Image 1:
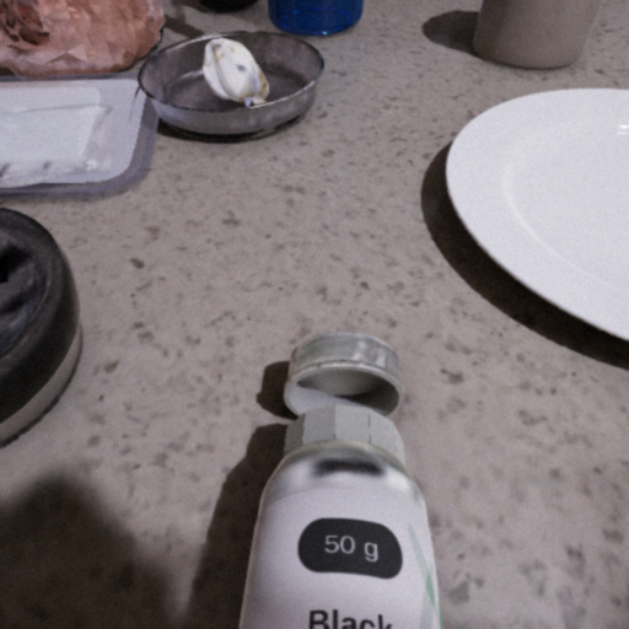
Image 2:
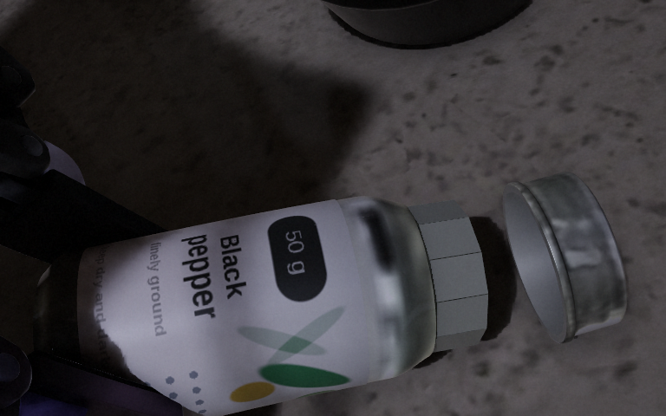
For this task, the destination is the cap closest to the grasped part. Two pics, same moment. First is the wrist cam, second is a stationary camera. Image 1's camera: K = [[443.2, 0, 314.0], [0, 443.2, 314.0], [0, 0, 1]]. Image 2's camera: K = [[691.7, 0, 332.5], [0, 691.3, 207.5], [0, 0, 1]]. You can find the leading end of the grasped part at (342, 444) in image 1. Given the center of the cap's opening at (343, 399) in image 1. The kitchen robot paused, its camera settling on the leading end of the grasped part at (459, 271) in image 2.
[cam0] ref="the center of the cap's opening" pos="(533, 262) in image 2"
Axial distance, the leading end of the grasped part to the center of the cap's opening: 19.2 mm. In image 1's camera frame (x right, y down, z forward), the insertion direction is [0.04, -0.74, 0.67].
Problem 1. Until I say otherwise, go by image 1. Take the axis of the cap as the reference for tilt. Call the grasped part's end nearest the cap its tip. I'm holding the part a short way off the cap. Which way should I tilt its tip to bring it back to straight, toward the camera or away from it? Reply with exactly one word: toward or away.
toward

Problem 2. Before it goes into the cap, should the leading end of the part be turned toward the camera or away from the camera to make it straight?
toward

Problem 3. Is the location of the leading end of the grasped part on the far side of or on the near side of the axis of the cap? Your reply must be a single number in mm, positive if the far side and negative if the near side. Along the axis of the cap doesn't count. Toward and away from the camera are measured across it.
-5

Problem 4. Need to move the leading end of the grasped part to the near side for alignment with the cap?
no

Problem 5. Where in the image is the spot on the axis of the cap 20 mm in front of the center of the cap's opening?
(343, 453)

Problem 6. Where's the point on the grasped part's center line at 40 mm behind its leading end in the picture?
(342, 582)

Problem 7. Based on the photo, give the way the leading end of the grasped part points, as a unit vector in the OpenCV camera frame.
[0.05, -0.59, 0.80]

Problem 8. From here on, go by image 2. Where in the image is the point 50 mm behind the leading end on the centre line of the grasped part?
(262, 303)

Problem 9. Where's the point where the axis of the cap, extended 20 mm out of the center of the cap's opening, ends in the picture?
(458, 284)

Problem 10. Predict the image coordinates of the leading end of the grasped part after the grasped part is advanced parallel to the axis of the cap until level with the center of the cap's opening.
(533, 249)

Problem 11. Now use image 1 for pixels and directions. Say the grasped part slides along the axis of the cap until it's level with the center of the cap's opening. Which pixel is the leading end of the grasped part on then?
(342, 391)
